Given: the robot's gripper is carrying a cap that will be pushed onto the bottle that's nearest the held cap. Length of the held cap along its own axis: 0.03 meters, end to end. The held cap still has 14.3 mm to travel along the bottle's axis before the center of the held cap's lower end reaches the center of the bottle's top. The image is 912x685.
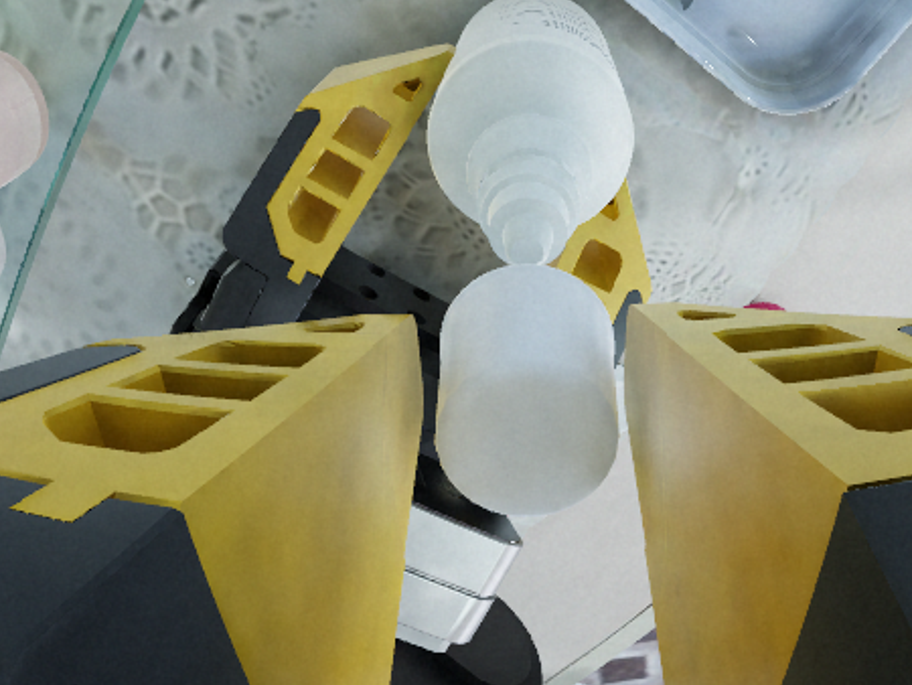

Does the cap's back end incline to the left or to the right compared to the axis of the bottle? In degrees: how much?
0°
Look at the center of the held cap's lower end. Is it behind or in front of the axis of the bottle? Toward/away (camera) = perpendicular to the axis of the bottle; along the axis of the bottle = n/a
behind
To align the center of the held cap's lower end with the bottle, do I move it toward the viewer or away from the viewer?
toward
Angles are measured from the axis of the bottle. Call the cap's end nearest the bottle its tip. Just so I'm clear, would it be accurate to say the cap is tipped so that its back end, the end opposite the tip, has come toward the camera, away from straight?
Yes
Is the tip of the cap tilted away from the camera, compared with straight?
Yes
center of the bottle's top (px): [527, 252]
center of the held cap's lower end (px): [527, 344]
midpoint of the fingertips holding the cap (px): [526, 363]
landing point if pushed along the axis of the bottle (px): [527, 293]
